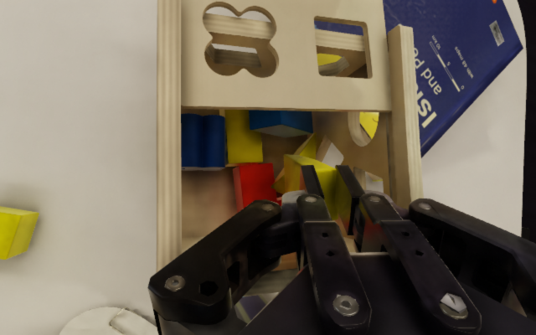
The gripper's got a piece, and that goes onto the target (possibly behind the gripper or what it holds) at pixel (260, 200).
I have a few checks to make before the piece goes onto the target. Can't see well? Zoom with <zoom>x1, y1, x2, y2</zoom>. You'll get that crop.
<zoom>180, 80, 370, 270</zoom>
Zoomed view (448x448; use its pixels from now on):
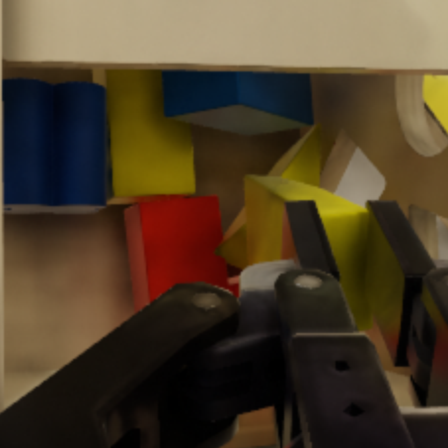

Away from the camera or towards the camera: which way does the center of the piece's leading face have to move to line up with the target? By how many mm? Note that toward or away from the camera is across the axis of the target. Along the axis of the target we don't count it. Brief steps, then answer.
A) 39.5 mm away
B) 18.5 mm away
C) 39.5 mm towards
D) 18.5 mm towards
Leading end at (265, 218), target at (189, 284)
Gap along the axis ≈ 27.3 mm
Pushed straight on, it lands at (236, 224)
Its miss has a component of 51.2 px away from the camera
Scale that way ≈ 2.77 px/mm
Offset = 51.2 / 2.77 = 18.5 mm
Answer: D

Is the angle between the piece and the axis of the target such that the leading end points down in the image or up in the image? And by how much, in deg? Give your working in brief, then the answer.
Leading end at (265, 218)
50 mm back along its center line: (331, 261)
If it were straight, that would be at (342, 204)
The difference has a component of 56.6 px down in the image
At about 4.1 px/mm, that's 56.6 / 4.1 = 13.8 mm
Its tail end leans asin(13.8 / 50) = 16° that way, so its leading end points up in the image
Answer: 16° up

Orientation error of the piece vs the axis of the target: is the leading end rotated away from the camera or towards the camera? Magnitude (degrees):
4° away

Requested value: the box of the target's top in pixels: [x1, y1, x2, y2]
[138, 194, 239, 380]
